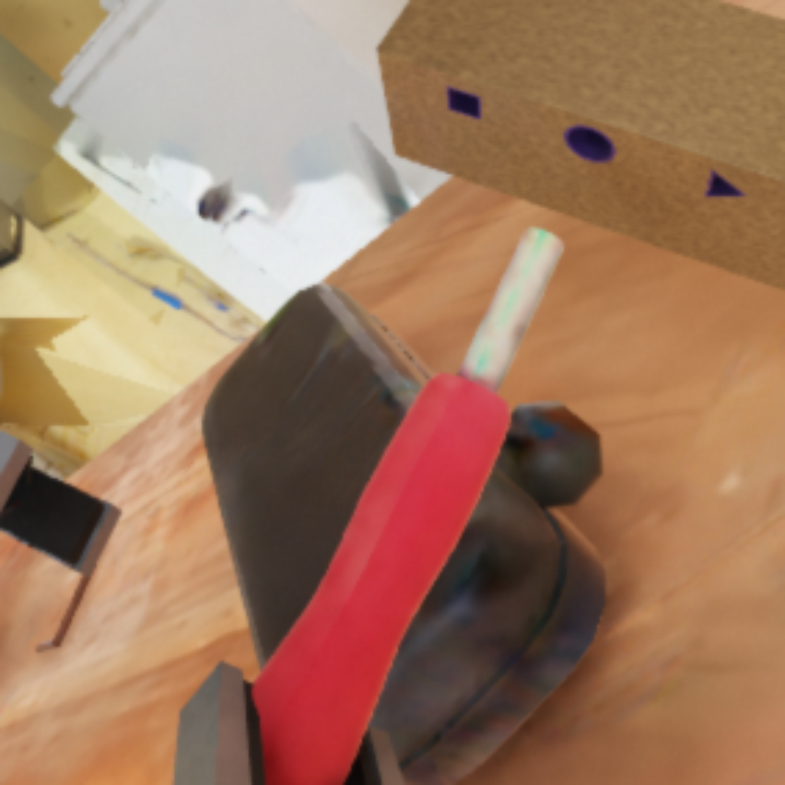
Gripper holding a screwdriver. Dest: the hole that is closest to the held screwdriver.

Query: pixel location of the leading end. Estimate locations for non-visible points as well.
(544, 238)
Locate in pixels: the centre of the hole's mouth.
(589, 144)
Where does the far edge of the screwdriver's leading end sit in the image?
(541, 245)
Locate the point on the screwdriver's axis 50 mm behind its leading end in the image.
(422, 489)
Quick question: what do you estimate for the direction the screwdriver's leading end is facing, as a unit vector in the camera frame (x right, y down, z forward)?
[0.45, -0.80, 0.39]
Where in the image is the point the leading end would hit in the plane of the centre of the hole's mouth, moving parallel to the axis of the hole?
(585, 154)
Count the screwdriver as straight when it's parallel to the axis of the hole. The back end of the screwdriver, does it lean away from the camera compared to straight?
Yes
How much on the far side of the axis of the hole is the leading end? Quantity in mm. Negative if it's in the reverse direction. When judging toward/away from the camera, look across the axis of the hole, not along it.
3.8
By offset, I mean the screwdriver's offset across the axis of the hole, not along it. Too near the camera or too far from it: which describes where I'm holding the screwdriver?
Too far from it.
